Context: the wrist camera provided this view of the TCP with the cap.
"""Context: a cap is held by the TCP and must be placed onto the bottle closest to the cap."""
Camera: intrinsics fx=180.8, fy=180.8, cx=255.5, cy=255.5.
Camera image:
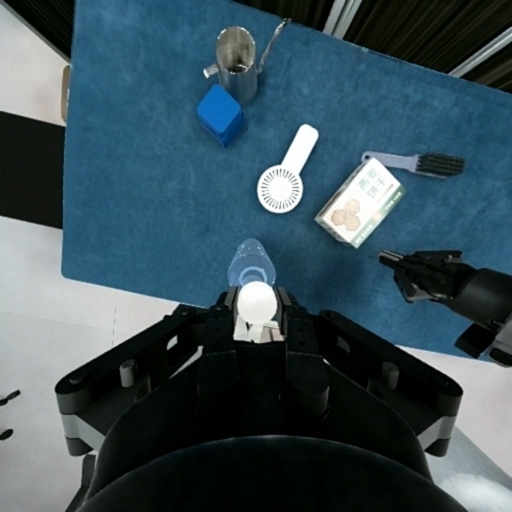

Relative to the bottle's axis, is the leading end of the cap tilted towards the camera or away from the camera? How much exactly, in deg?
6° away
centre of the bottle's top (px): (253, 280)
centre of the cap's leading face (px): (256, 299)
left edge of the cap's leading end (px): (238, 301)
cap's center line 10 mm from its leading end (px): (257, 303)
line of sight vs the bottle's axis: 18°
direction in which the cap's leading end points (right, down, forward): [-0.02, -0.09, 1.00]
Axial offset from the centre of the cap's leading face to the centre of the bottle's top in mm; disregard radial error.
Can't tell exactly at this size: about 42 to 63 mm. A closer look would help.
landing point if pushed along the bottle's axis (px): (255, 280)
